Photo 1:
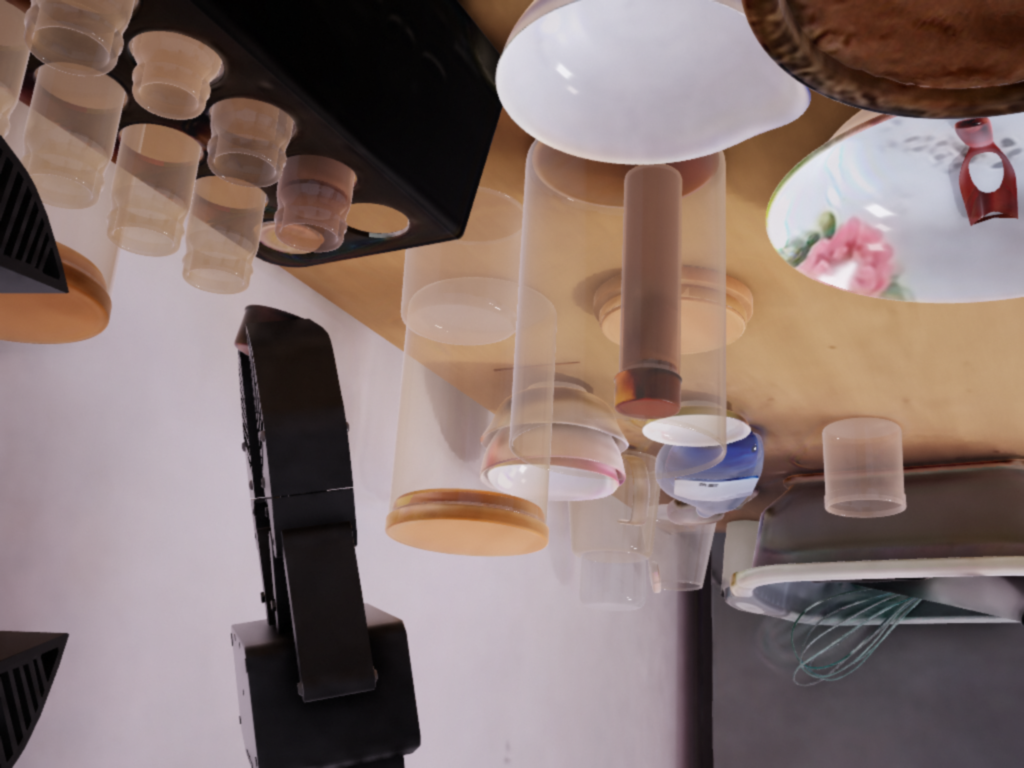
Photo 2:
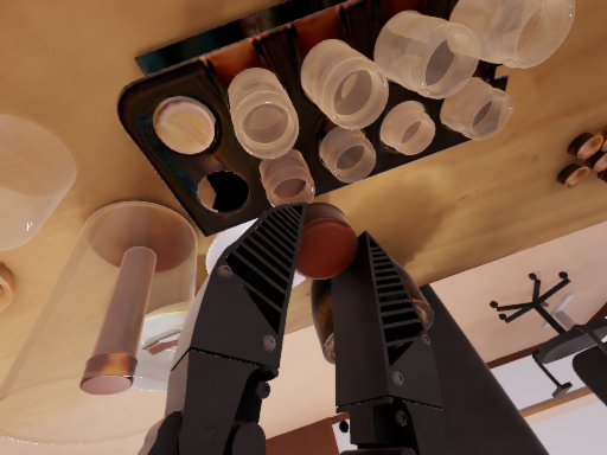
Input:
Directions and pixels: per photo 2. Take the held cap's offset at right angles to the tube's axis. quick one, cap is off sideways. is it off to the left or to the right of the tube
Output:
to the right

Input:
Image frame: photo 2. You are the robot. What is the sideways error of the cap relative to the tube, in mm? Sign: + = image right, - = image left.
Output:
+4 mm

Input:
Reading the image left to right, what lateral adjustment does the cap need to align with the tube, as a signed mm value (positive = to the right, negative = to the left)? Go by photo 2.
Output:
-4 mm

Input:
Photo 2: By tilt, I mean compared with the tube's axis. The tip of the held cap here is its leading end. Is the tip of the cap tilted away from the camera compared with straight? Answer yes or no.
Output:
yes

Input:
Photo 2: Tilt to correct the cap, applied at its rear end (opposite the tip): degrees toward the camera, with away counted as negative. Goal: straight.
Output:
-15°

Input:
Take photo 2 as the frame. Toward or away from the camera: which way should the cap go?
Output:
Away from the camera
